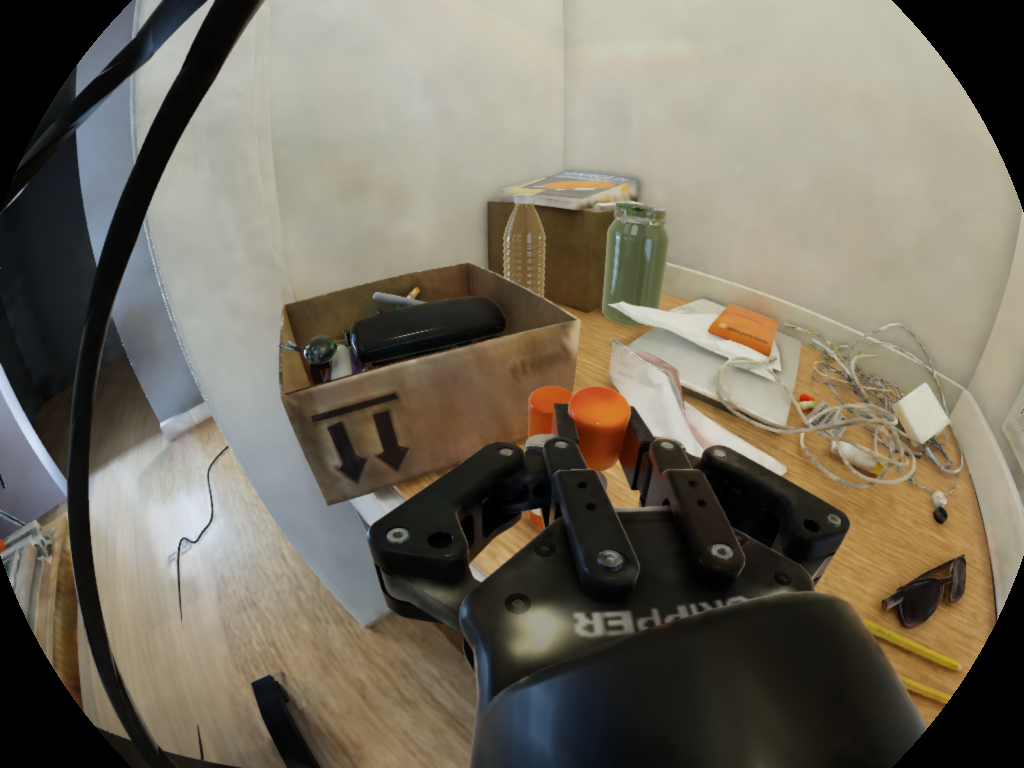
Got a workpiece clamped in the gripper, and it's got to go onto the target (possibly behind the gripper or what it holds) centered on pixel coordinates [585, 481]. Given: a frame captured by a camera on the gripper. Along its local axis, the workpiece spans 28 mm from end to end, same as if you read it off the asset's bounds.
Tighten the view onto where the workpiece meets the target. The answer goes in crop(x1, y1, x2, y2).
crop(500, 380, 650, 530)
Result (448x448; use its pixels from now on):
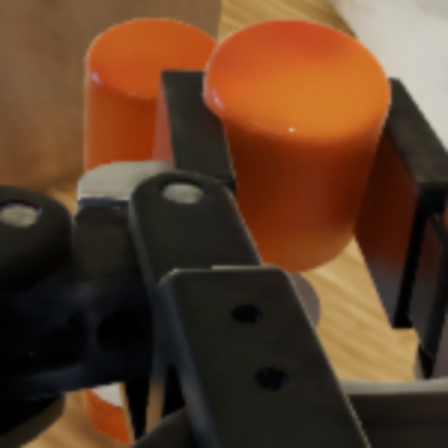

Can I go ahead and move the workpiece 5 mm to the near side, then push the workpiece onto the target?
No. Swing the workpiece's top 4° to the far side, pivoting on its leading end. Then make that move, and guide it straight on.
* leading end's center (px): [272, 208]
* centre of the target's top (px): [256, 304]
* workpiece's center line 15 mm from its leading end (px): [288, 139]
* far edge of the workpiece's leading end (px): [283, 150]
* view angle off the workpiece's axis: 43°
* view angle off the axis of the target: 42°
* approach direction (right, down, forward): [0.01, 0.83, 0.55]
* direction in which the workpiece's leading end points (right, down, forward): [0.00, 0.79, 0.62]
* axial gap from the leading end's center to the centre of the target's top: 17 mm
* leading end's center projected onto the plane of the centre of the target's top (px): [259, 283]
